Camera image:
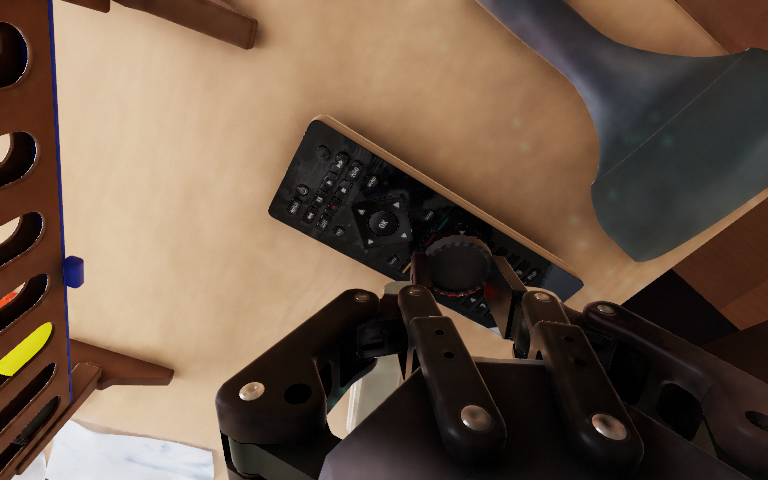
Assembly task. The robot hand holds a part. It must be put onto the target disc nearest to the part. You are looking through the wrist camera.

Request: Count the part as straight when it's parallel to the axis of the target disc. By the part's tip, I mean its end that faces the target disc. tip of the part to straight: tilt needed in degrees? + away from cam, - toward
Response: +5°
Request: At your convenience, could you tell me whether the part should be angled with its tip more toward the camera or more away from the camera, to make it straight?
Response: Away
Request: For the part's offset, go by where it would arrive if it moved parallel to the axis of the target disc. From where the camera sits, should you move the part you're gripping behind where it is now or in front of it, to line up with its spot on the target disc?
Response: Behind
